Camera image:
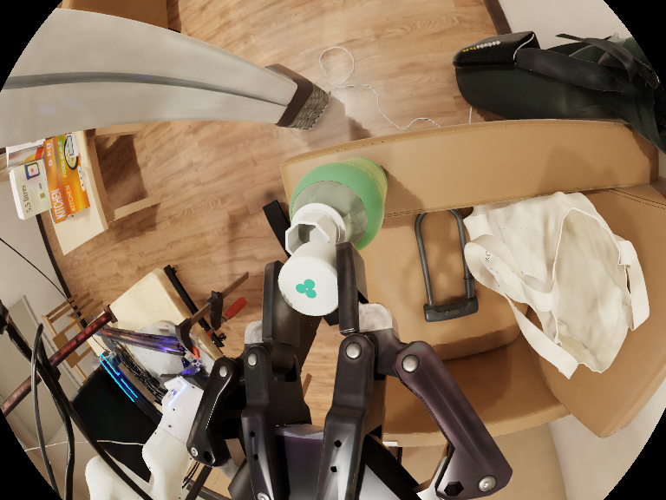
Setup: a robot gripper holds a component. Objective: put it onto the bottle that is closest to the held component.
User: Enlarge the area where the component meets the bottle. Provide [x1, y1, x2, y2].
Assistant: [230, 200, 360, 330]
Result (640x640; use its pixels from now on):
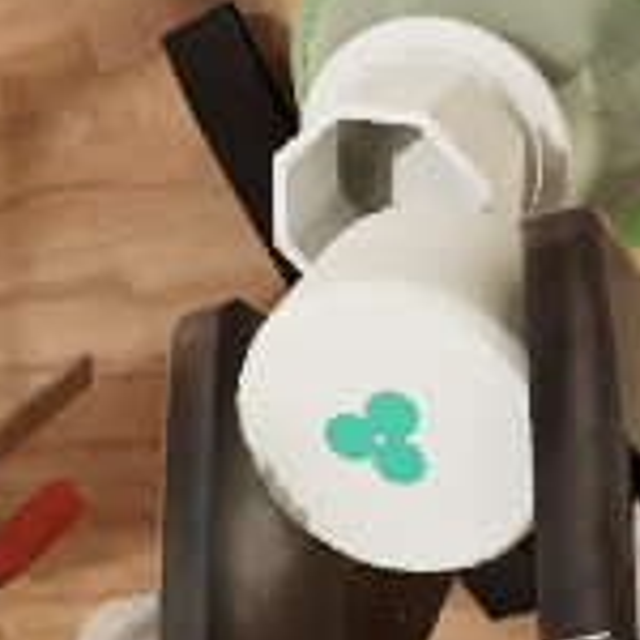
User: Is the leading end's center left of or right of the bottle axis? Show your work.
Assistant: Leading end at [444, 344], bottle at [377, 216]
Gap along the axis ≈ 4.6 mm
Pushed straight on, it lands at [456, 323]
Its miss has a component of 76.7 px right
Scale that way ≈ 9.47 px/mm
Offset = 76.7 / 9.47 = 8.1 mm
=> right
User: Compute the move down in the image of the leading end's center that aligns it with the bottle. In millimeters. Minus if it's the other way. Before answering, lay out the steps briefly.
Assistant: Leading end at [444, 344], bottle at [377, 216]
Gap along the axis ≈ 4.6 mm
Pushed straight on, it lands at [456, 323]
Its miss has a component of 99.9 px down in the image
Scale that way ≈ 8.95 px/mm
Offset = 99.9 / 8.95 = 11.2 mm
=> -11.2
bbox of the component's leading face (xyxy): [303, 203, 594, 470]
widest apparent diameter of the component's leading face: 300 px
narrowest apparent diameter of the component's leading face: 256 px
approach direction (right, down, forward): [0.22, -0.39, 0.89]
